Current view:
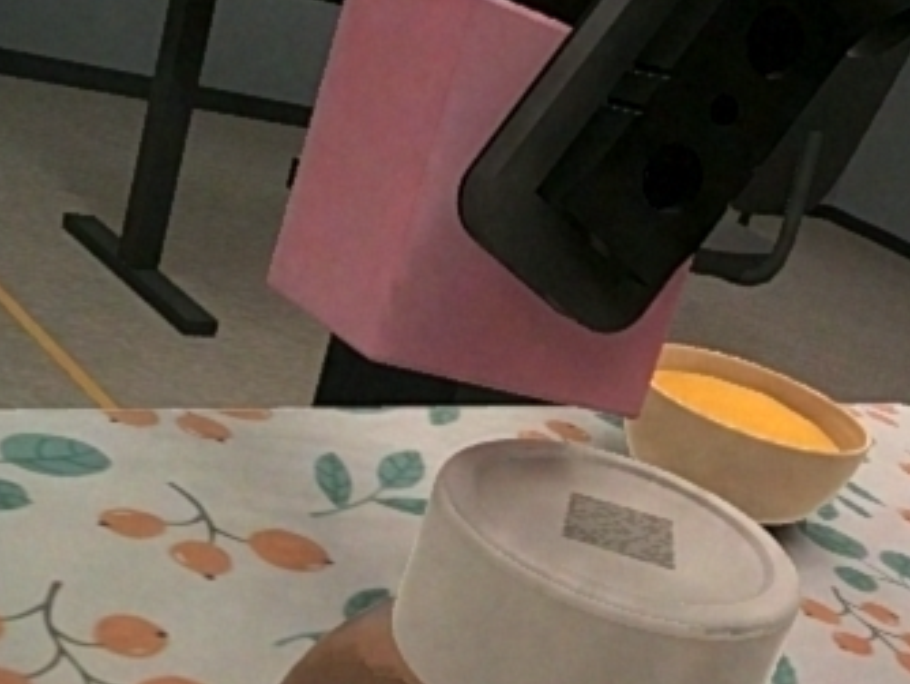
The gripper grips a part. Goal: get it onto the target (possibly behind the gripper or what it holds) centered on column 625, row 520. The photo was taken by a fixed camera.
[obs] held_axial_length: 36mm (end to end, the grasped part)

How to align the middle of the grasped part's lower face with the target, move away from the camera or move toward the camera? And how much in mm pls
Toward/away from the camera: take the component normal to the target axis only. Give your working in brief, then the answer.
Lower end at (445, 351), target at (625, 520)
Gap along the axis ≈ 6.5 mm
Pushed straight on, it lands at (429, 403)
Its miss has a component of 49.6 px away from the camera
Scale that way ≈ 3.24 px/mm
Offset = 49.6 / 3.24 = 15.3 mm
Answer: 15.3 mm toward
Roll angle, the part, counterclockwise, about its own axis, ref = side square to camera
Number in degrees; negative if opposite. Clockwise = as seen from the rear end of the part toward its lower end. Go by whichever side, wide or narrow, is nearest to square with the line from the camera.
+27
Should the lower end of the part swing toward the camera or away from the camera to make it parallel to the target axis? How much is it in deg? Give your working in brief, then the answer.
If it were straight, the part would be seen about 72° from end-on
It's seen about 82° from end-on
Its rear end leans 82 - 72 = 10° away from the camera, so its lower end points toward the camera
Answer: 10° away
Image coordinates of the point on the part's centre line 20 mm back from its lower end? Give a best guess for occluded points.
(497, 180)
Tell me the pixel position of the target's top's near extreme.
(616, 605)
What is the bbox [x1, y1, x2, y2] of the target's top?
[440, 434, 803, 625]
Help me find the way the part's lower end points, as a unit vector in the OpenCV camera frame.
[-0.31, 0.93, 0.17]
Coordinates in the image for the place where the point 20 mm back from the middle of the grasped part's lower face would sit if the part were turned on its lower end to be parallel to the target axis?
(495, 183)
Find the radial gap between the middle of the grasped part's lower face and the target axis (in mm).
29.0
